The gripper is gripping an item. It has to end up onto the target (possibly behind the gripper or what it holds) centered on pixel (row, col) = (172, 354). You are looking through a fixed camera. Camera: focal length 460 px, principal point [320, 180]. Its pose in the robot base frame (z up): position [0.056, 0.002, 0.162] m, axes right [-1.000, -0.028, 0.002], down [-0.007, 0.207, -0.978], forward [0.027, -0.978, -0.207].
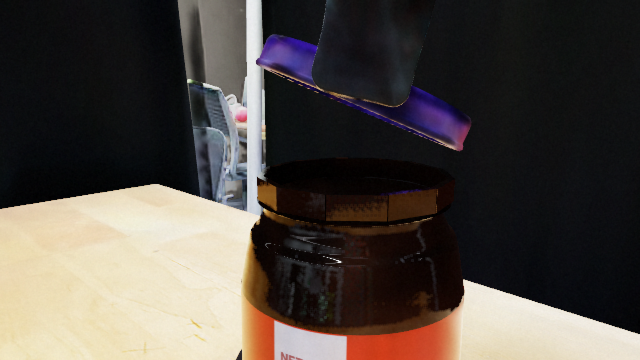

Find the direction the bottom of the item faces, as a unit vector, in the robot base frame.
[0.39, 0.05, -0.92]
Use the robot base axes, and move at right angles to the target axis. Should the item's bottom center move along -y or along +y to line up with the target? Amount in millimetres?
0.3 mm +y
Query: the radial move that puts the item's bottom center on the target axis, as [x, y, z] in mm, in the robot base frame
[0.5, 0.3, 0.0]
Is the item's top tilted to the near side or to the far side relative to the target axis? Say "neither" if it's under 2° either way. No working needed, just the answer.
far side
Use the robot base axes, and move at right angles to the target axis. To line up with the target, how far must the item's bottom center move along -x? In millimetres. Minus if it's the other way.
-0.5
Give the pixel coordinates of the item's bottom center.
[357, 108]
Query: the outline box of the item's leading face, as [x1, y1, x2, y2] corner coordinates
[254, 63, 461, 151]
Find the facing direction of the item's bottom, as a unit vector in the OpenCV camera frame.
[-0.39, 0.91, 0.15]
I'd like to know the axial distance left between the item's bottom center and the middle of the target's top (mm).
20.0
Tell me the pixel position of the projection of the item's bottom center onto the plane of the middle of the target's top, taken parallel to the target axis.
[356, 172]
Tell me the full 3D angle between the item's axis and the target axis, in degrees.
23
